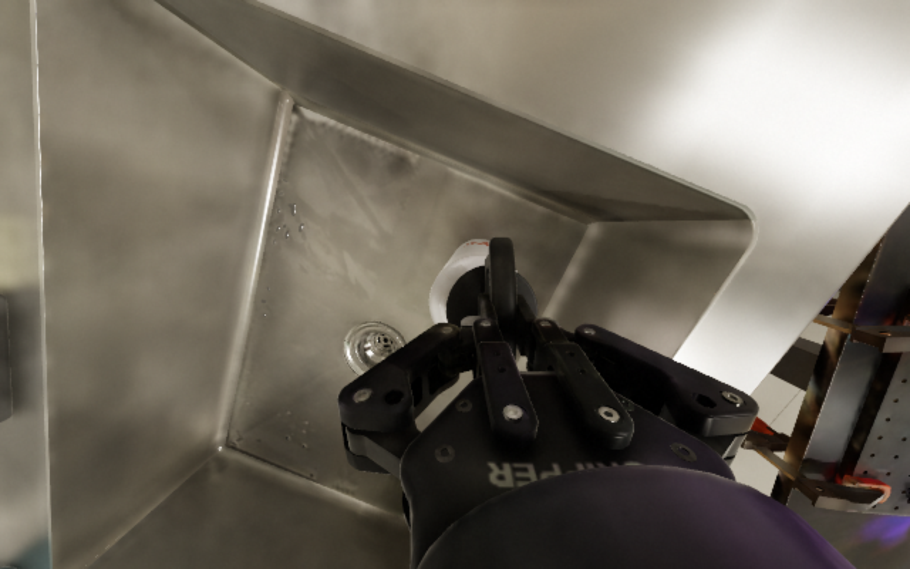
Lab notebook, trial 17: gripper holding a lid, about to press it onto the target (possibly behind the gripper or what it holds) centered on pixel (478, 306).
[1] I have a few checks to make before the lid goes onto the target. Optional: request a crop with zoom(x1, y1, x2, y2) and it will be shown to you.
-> zoom(400, 200, 590, 390)
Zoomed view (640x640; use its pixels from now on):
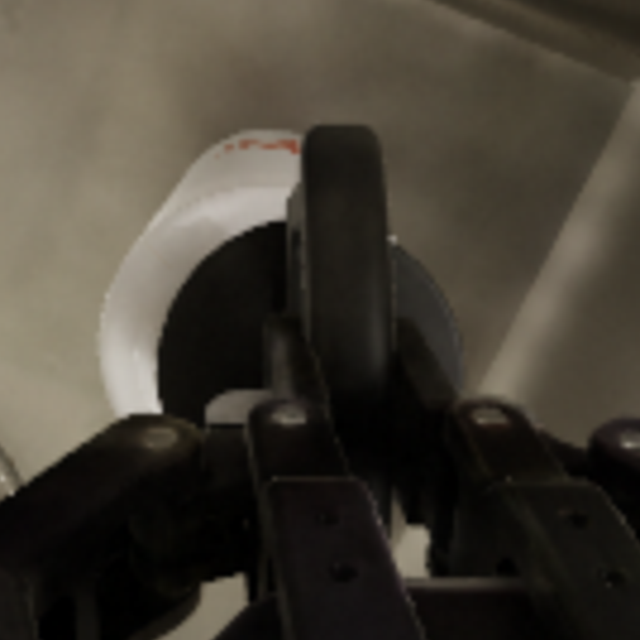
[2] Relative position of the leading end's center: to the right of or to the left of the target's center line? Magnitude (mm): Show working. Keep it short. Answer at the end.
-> Leading end at x=297, y=366, target at x=264, y=359
Gap along the axis ≈ 20.0 mm
Pushed straight on, it lands at x=295, y=341
Its miss has a component of 31.8 px right
Scale that way ≈ 3.8 px/mm
Offset = 31.8 / 3.8 = 8.4 mm
So: Right, 8.4 mm
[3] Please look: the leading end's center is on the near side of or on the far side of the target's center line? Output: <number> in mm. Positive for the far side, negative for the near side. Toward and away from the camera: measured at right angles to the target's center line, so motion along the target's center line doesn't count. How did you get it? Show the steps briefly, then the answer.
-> Leading end at x=297, y=366, target at x=264, y=359
Gap along the axis ≈ 20.0 mm
Pushed straight on, it lands at x=295, y=341
Its miss has a component of 17.5 px to the near side
Scale that way ≈ 3.63 px/mm
Offset = 17.5 / 3.63 = 4.8 mm
So: -4.8
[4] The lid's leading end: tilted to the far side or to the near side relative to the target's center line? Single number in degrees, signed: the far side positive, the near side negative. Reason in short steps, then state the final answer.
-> Leading end at x=297, y=366
50 mm back along its center line: x=335, y=377
If it were straight, that would be at x=305, y=454
The difference has a component of 71.9 px to the near side
At about 5.03 px/mm, that's 71.9 / 5.03 = 14.3 mm
Its tail end leans asin(14.3 / 50) = 17° that way, so its leading end points to the far side
So: +17
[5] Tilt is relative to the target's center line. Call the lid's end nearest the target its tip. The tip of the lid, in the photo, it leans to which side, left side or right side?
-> left
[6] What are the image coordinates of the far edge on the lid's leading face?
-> x=307, y=511
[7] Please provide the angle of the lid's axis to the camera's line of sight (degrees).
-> 8°
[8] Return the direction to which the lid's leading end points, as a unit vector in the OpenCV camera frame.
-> [-0.02, 0.05, 1.00]
